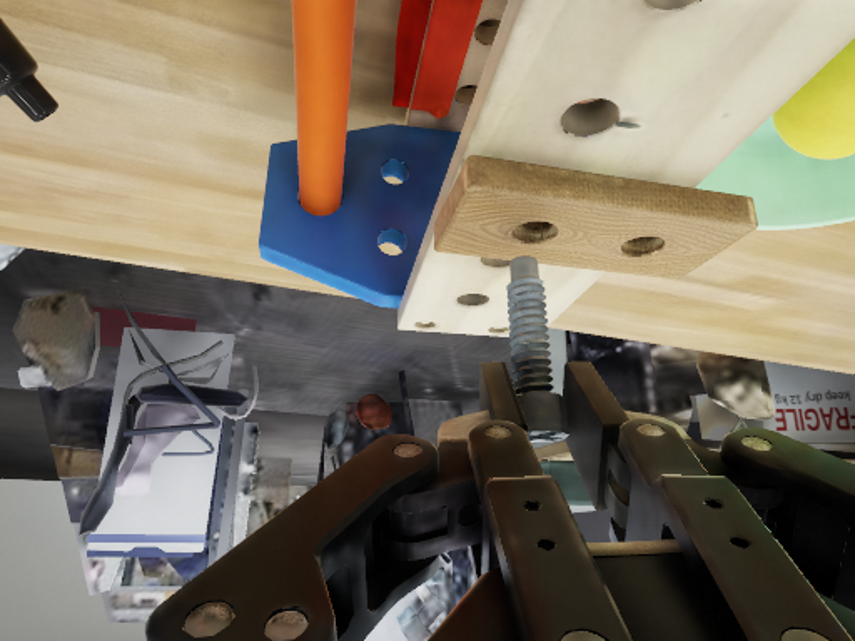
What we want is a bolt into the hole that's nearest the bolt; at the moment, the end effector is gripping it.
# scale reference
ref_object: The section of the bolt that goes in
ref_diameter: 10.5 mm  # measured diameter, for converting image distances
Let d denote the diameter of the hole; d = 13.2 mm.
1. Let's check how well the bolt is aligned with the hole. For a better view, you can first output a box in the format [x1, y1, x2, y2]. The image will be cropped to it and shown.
[450, 150, 690, 390]
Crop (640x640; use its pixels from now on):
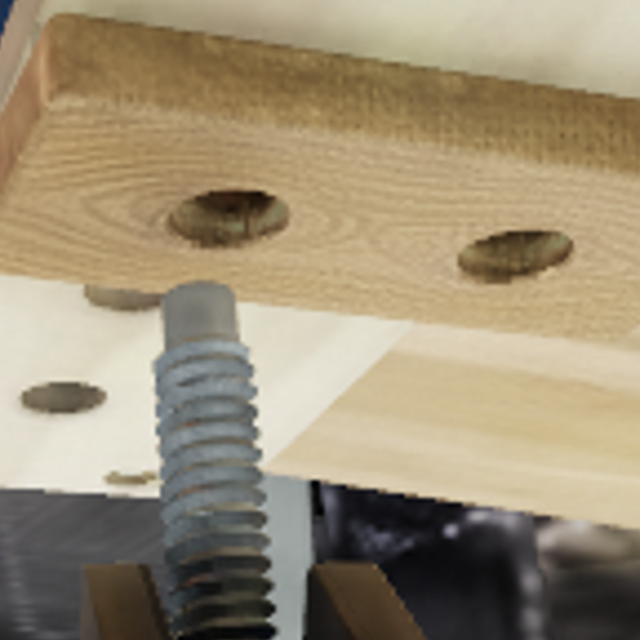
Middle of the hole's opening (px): (227, 220)
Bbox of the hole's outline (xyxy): [168, 191, 286, 247]
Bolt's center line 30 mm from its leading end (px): (217, 552)
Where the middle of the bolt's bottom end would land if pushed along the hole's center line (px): (194, 223)
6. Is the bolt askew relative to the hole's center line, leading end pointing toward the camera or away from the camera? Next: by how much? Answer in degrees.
0 degrees
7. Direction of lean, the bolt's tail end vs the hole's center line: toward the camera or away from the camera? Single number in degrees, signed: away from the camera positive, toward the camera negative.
0
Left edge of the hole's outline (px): (168, 224)
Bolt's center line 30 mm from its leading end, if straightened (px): (210, 553)
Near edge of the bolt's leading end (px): (196, 279)
